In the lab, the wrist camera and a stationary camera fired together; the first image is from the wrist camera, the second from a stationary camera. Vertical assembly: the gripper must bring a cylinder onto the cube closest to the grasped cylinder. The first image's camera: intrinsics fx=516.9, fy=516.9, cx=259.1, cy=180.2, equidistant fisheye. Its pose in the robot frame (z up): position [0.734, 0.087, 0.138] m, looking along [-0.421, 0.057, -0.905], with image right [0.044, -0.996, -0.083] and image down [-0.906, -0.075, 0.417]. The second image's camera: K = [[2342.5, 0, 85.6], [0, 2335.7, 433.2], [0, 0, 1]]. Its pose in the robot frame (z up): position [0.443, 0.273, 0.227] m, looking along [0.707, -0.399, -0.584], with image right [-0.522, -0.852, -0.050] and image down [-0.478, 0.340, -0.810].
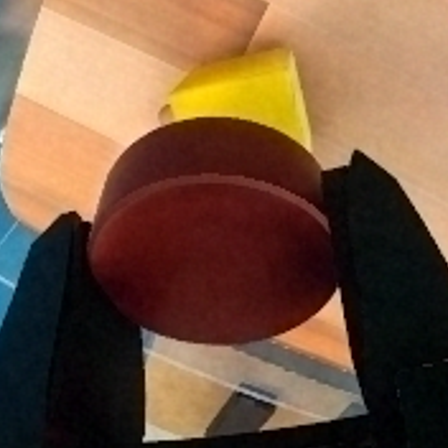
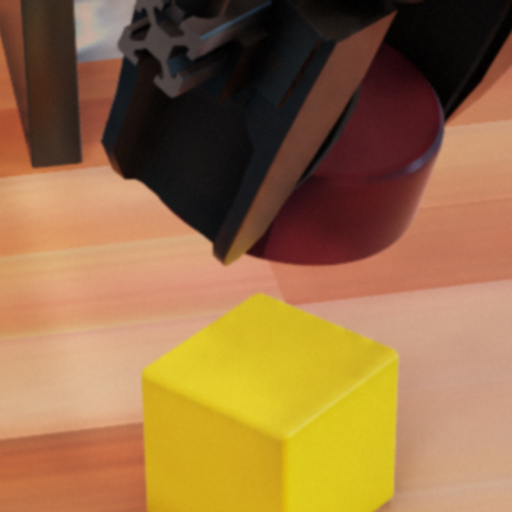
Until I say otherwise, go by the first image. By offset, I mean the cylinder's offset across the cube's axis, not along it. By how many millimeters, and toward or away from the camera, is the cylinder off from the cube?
2.0 mm away from the camera.

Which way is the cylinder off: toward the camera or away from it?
Away from the camera, 2.0 mm.

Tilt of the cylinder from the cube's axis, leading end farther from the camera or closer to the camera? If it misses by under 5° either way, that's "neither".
Closer

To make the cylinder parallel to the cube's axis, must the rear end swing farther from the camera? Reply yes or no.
No
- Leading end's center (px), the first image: (217, 209)
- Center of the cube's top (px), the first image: (240, 137)
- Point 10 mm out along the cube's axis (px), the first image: (235, 152)
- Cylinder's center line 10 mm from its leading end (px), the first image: (216, 249)
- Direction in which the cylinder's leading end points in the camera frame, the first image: [-0.03, -0.64, 0.77]
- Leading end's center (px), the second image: (275, 177)
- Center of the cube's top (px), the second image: (269, 358)
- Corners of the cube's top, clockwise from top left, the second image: (137, 368), (257, 288), (401, 349), (282, 436)
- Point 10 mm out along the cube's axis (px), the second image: (269, 305)
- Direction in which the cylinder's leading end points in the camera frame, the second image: [-0.19, 0.70, 0.69]
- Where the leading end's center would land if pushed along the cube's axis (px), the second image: (276, 365)
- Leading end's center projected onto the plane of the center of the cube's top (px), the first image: (239, 145)

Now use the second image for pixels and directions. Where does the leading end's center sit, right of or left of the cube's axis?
Right

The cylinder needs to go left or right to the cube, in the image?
Left
